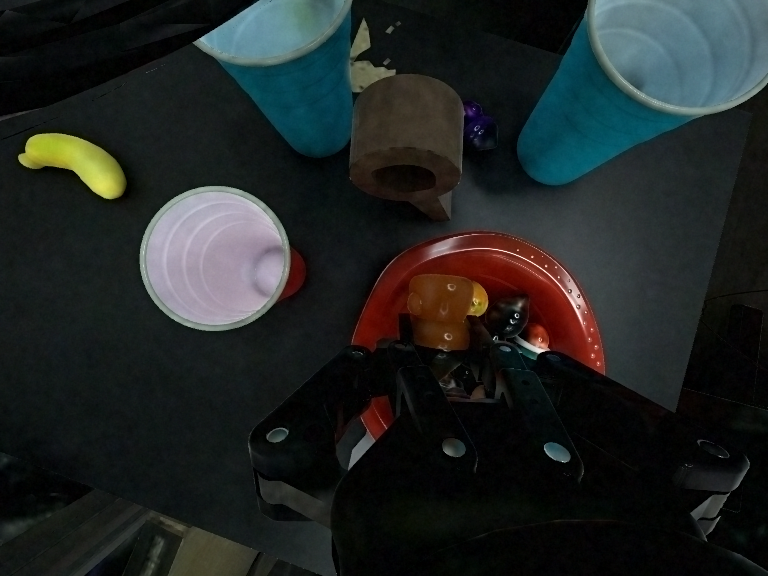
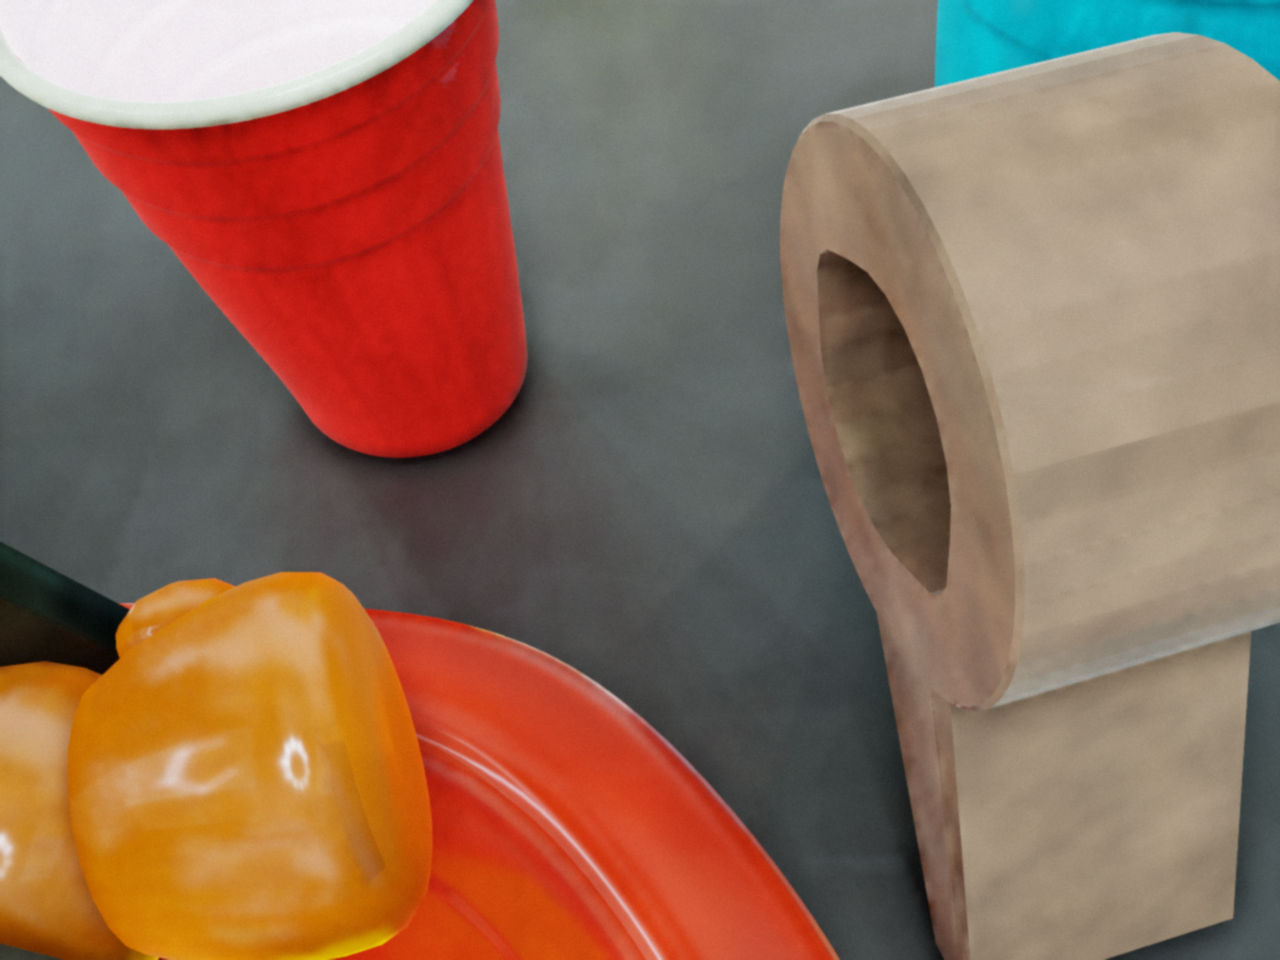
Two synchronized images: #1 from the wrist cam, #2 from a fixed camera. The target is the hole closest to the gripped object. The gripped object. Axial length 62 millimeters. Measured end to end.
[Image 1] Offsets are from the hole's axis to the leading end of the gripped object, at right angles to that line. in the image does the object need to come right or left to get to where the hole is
left
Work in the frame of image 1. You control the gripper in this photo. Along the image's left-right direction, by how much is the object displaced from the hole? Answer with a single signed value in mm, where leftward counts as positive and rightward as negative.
-25 mm
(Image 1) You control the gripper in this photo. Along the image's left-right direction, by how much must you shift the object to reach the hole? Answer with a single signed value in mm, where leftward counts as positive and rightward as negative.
+25 mm
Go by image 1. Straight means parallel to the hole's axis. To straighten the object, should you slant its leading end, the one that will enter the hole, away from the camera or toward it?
away
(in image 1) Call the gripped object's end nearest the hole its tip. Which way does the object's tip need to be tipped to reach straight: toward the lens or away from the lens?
Away from the lens, by 2°.
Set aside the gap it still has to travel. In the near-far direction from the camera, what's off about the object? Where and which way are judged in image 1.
It's too near the camera.
